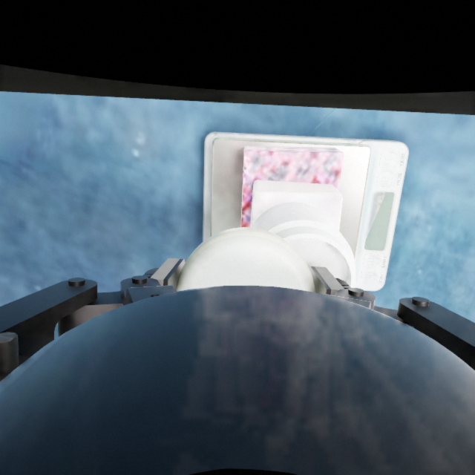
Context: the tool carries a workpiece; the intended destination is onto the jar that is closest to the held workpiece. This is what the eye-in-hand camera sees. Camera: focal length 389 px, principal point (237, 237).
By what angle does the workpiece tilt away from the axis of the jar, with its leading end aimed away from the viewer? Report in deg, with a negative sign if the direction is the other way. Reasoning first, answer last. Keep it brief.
Leading end at (245, 292)
10 mm back along its center line: (245, 300)
If it were straight, that would be at (245, 304)
The difference has a component of 3.8 px toward the viewer
At about 2.3 px/mm, that's 3.8 / 2.3 = 1.7 mm
Its back end leans asin(1.7 / 10) = 10° that way, so its leading end points away from the viewer
Answer: +10
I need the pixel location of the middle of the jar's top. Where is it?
(303, 282)
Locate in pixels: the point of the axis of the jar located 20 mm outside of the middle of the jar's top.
(311, 305)
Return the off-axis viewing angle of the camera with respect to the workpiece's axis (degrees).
17
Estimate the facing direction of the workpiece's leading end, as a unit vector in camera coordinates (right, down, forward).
[0.02, -0.16, 0.99]
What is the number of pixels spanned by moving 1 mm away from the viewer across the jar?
2.1
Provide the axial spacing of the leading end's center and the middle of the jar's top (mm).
5.8
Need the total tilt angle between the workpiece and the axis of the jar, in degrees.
10
